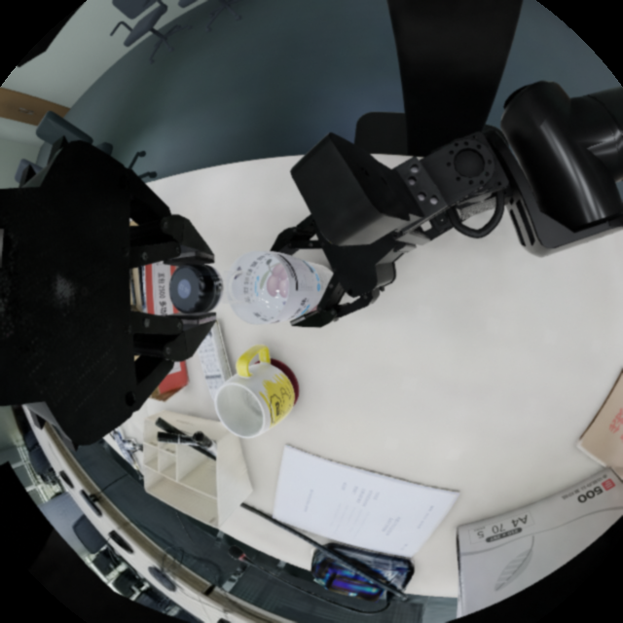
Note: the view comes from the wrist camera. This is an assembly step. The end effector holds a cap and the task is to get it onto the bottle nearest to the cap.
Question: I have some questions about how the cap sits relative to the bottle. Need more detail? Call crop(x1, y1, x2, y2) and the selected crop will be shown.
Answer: crop(160, 230, 270, 340)
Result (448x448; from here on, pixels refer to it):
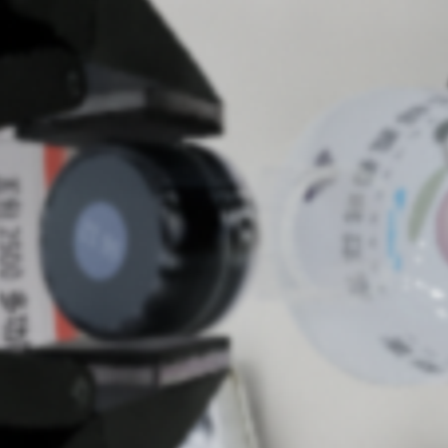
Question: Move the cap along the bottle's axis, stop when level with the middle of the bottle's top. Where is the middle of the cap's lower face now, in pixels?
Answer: (271, 238)
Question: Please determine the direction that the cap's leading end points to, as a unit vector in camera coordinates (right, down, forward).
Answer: [0.29, -0.08, 0.95]
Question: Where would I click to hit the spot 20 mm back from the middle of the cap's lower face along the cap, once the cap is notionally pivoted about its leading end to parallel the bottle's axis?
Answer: (95, 240)
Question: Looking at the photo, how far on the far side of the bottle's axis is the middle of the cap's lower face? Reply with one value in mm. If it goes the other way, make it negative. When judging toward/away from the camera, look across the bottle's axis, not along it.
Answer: +1.7
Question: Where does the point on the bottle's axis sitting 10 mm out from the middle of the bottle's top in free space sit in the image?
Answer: (243, 233)
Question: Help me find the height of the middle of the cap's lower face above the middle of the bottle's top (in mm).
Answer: 23.2 mm
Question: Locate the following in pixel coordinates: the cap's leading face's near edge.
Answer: (261, 238)
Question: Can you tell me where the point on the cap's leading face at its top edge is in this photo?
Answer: (186, 141)
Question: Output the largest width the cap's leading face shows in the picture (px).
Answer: 194 px
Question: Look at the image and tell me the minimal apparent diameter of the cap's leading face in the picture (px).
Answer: 145 px
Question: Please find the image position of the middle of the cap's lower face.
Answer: (184, 238)
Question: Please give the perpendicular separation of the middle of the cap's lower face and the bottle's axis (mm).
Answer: 1.9 mm
